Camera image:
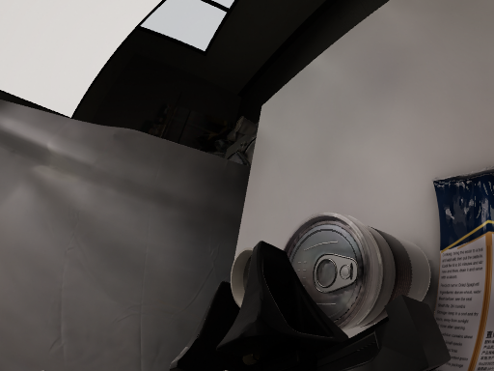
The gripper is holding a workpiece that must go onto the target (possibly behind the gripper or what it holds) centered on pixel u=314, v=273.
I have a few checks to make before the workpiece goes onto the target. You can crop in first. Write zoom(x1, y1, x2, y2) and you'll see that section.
zoom(180, 120, 430, 370)
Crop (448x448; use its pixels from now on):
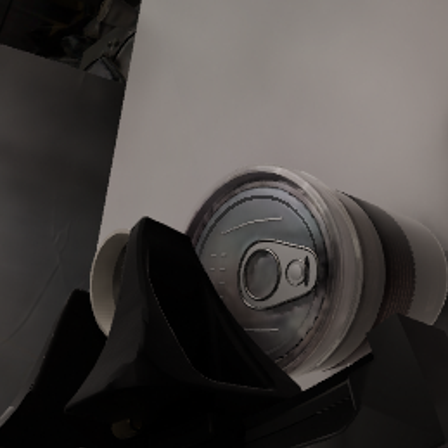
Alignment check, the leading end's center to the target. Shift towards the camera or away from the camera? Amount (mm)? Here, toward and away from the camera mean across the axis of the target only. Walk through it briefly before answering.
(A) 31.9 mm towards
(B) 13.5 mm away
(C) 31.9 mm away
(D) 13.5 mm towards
Leading end at (144,285), target at (239,274)
Gap along the axis ≈ 14.0 mm
Pushed straight on, it lands at (175,289)
Its miss has a component of 61.3 px away from the camera
Scale that way ≈ 1.92 px/mm
Offset = 61.3 / 1.92 = 31.9 mm
So: A
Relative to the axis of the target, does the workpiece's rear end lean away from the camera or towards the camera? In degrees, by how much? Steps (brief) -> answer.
If it were straight, the workpiece would be seen about 57° from end-on
It's seen about 51° from end-on
Its rear end leans 57 - 51 = 6° towards the camera, so its leading end points away from the camera
So: towards, 6°
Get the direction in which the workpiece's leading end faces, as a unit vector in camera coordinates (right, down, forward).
[0.81, 0.25, 0.53]
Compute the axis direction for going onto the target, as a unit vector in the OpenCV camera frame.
[0.86, 0.31, 0.41]
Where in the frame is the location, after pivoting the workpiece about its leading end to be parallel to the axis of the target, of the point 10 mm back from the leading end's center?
(120,282)
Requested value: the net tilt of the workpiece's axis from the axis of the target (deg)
8°
